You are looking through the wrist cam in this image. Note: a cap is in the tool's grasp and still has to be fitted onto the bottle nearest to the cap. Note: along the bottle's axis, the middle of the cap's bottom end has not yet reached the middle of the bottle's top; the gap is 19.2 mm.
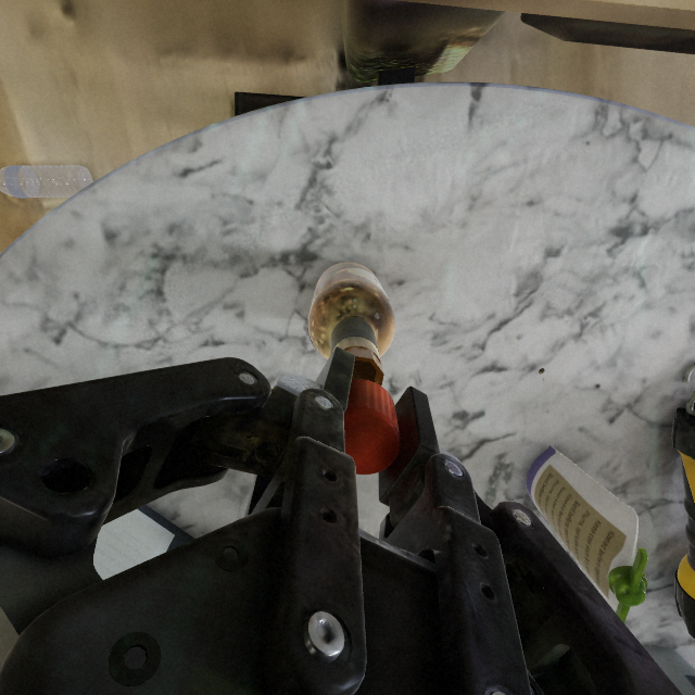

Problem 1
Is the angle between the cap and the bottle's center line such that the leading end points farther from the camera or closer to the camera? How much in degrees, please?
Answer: closer, 6°
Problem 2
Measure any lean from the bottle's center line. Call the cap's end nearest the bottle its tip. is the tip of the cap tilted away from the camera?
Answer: no
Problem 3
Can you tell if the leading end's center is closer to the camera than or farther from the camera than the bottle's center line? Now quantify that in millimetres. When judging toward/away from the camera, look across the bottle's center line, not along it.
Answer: farther, 3.5 mm
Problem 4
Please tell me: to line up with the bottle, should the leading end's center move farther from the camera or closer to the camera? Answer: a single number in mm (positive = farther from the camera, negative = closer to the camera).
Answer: -3.5
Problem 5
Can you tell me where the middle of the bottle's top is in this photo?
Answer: (358, 379)
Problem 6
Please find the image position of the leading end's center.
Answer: (361, 410)
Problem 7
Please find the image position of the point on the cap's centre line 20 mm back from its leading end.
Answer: (359, 446)
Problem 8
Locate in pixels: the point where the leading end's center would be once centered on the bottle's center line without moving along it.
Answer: (361, 400)
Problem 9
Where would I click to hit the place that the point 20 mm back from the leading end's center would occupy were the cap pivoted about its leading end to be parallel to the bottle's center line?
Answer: (364, 439)
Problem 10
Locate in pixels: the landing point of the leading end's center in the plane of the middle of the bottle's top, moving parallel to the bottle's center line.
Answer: (358, 388)
